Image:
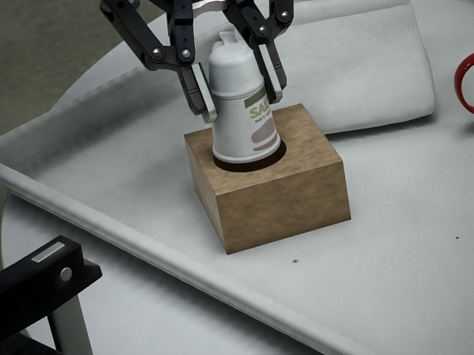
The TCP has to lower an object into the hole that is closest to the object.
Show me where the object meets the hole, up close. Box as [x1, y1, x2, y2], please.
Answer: [120, 40, 320, 240]
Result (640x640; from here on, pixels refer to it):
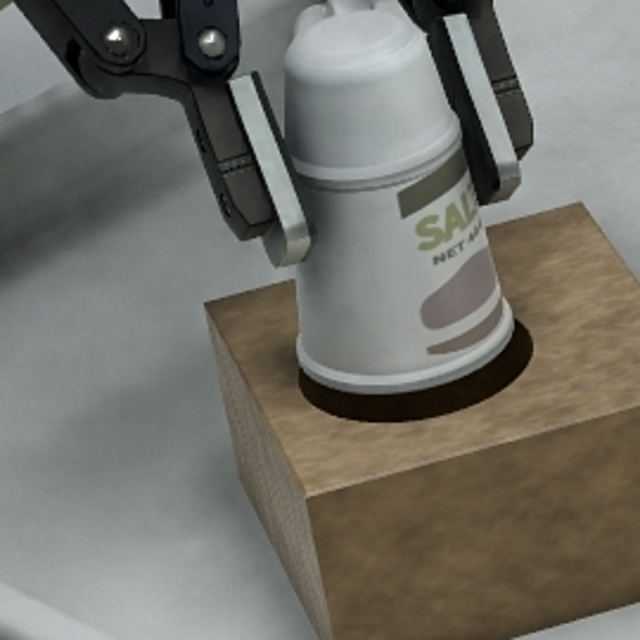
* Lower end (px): (405, 340)
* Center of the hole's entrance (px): (415, 361)
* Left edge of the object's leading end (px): (298, 359)
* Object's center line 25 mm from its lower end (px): (387, 236)
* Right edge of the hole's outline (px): (532, 340)
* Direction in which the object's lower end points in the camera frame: [0.16, 0.86, 0.49]
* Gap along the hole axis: 3.1 mm
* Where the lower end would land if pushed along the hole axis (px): (408, 353)
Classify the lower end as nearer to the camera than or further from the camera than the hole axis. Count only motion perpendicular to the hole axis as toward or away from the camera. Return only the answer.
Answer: Further
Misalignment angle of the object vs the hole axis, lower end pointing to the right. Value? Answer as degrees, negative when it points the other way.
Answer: -0.3
